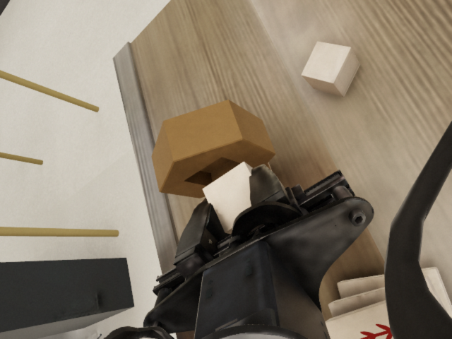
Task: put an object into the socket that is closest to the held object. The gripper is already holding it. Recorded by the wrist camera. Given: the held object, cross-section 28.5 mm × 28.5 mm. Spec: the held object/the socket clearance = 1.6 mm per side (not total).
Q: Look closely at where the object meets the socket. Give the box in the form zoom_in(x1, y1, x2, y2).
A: zoom_in(150, 100, 290, 240)
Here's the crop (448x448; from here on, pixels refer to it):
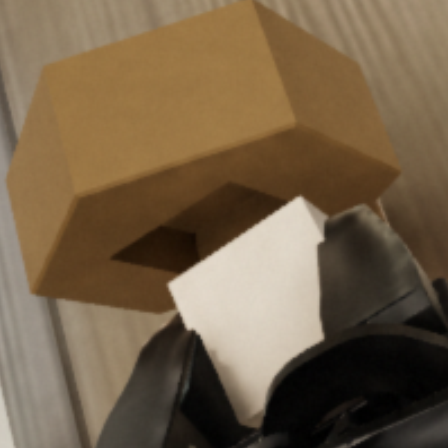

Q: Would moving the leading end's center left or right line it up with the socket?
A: Left

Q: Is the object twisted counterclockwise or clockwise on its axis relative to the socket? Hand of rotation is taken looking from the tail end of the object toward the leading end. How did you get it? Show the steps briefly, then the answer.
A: Across its leading end, its midline runs from (204, 300) to (330, 217)
Matched to the socket, that would run from (212, 302) to (324, 214)
So it's rolled about 11° clockwise
Answer: Clockwise

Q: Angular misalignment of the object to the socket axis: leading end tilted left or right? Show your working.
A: Leading end at (266, 259)
10 mm back along its center line: (289, 305)
If it were straight, that would be at (282, 309)
The difference has a component of 7.3 px right
At about 5.58 px/mm, that's 7.3 / 5.58 = 1.3 mm
Its tail end leans asin(1.3 / 10) = 7° that way, so its leading end points left
Answer: Left

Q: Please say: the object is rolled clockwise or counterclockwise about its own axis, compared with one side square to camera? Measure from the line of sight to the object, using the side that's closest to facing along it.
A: Counterclockwise

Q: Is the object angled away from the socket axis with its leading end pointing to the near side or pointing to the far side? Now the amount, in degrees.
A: Far side, 4°

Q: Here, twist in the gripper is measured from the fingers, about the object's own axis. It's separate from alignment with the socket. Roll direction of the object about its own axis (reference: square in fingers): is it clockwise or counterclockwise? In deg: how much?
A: 0°

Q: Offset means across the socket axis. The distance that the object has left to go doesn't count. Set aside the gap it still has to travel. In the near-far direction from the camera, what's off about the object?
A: It's too near the camera.

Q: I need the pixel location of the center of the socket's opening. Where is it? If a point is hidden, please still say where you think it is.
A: (217, 235)

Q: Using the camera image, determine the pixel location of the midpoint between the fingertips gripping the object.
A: (295, 308)

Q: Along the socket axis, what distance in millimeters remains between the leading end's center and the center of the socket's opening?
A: 13.6 mm

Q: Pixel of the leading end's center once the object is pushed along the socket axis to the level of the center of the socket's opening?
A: (245, 195)
